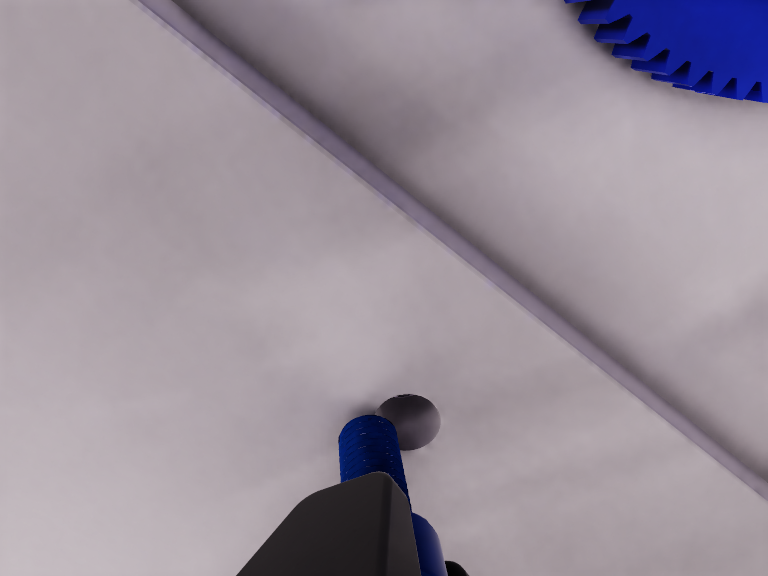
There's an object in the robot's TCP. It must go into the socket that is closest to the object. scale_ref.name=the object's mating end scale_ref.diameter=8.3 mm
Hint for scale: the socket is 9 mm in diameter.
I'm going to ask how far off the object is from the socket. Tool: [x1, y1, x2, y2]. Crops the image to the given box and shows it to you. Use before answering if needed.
[260, 330, 500, 570]
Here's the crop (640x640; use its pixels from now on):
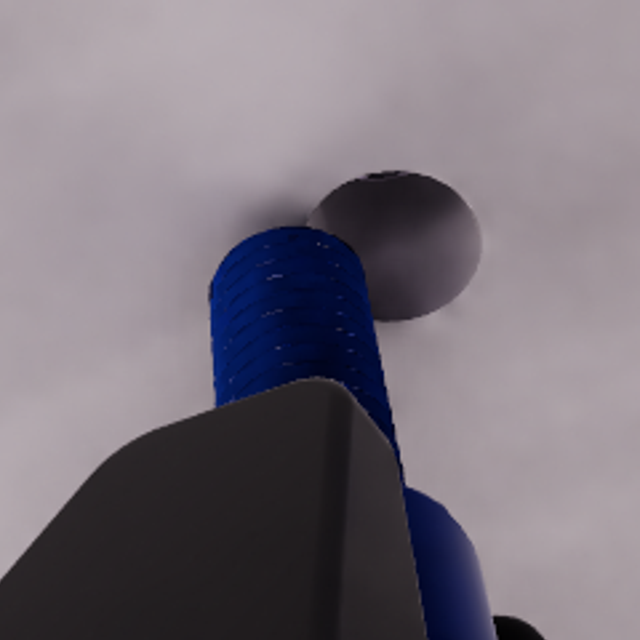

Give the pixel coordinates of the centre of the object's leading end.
x=287, y=285

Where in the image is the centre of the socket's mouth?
x=392, y=250

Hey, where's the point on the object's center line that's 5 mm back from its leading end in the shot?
x=294, y=348

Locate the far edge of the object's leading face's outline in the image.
x=292, y=349

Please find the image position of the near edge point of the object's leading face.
x=282, y=218

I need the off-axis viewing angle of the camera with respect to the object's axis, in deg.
37

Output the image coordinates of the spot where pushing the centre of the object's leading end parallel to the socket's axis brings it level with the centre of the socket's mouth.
x=287, y=270

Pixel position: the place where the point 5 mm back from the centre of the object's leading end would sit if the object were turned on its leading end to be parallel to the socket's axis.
x=287, y=348

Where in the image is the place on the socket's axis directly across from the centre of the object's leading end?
x=393, y=265

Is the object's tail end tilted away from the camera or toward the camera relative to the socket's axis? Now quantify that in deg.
0°

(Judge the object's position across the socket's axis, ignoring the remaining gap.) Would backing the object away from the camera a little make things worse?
Yes

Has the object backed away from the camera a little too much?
Yes

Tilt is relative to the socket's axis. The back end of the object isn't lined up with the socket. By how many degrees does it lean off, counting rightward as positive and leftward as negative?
+4°

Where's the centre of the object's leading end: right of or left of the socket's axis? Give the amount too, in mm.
5.5 mm left
